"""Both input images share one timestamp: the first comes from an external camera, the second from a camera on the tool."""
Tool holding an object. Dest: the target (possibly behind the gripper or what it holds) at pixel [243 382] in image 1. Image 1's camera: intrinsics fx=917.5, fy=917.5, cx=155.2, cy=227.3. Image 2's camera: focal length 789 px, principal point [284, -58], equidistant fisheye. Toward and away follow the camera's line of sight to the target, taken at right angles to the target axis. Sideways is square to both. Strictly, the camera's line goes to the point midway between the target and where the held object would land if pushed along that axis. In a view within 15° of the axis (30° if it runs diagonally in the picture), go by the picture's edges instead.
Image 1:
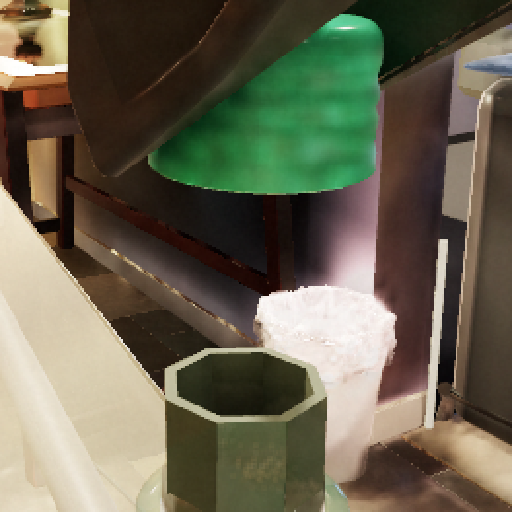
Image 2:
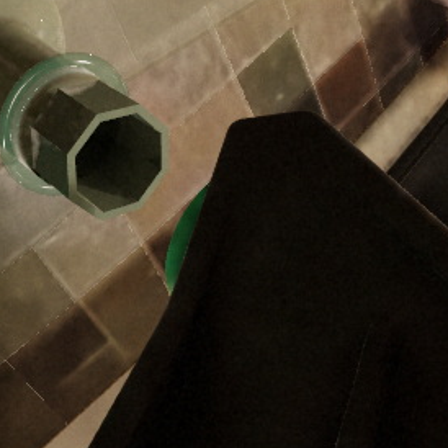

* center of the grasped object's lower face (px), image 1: [260, 164]
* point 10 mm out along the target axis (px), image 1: [244, 305]
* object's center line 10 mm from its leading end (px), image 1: [263, 77]
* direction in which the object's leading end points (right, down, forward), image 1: [-0.01, 0.95, 0.30]
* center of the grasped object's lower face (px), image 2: [239, 239]
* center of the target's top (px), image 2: [120, 163]
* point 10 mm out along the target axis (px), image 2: [155, 188]
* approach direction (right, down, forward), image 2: [-0.69, -0.16, 0.71]
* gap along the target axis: 2.62 cm
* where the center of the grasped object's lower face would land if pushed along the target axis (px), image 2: [133, 169]
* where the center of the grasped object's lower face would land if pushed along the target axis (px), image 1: [256, 371]
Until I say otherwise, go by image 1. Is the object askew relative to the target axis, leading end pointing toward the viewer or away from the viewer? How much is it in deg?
toward, 1°
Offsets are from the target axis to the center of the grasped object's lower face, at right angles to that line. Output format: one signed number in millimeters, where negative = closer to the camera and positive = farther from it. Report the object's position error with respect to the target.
2.8
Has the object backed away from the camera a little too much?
Yes
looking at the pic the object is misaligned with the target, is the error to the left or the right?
to the right
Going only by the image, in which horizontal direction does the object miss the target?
Rightward
